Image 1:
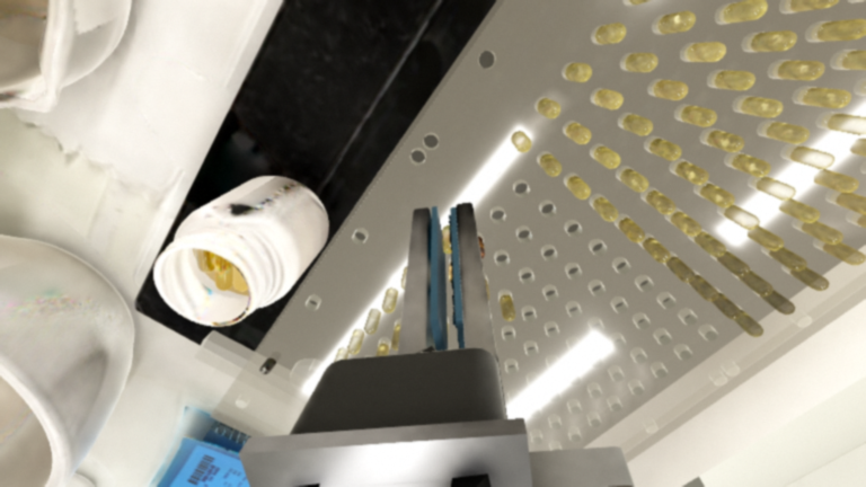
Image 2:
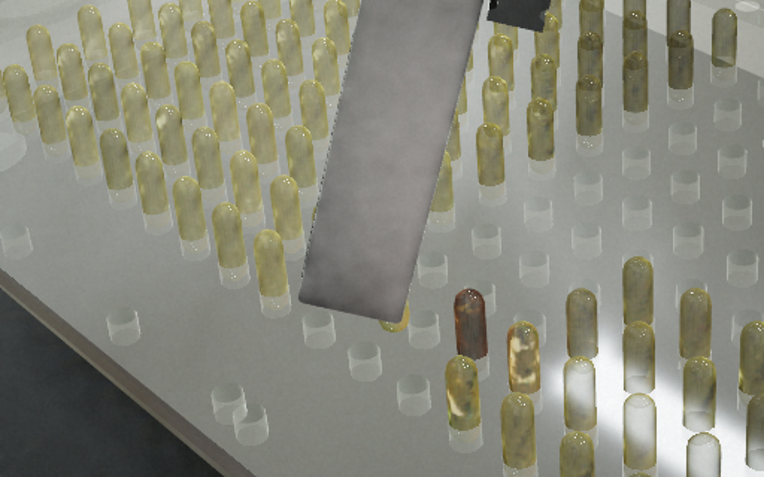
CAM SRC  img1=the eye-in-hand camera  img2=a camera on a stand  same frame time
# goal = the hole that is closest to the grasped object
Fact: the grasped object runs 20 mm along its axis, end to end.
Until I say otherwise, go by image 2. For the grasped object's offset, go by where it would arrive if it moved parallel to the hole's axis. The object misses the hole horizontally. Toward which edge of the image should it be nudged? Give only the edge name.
right
